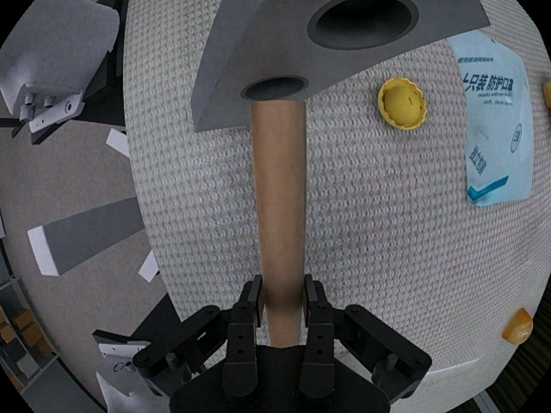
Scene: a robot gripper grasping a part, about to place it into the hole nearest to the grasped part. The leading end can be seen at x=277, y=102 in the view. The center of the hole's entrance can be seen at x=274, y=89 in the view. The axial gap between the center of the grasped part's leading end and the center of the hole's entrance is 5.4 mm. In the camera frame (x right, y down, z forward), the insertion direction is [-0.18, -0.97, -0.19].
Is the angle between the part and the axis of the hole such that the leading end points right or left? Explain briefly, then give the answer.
Leading end at x=277, y=102
50 mm back along its center line: x=281, y=196
If it were straight, that would be at x=295, y=200
The difference has a component of 14.5 px left
At about 1.91 px/mm, that's 14.5 / 1.91 = 7.6 mm
Its tail end leans asin(7.6 / 50) = 9° that way, so its leading end points right
Answer: Right

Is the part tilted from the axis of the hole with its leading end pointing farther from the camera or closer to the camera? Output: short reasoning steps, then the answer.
If it were straight, the part would be seen about 74° from end-on
It's seen about 86° from end-on
Its tail end leans 86 - 74 = 12° farther from the camera, so its leading end points closer to the camera
Answer: Closer

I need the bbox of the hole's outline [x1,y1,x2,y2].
[245, 77, 304, 99]

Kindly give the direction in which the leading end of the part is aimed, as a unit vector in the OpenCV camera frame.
[-0.04, -0.92, -0.40]

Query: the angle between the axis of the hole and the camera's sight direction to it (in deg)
71

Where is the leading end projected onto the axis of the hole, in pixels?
x=277, y=99

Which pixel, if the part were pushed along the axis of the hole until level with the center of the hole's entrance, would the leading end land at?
x=275, y=92
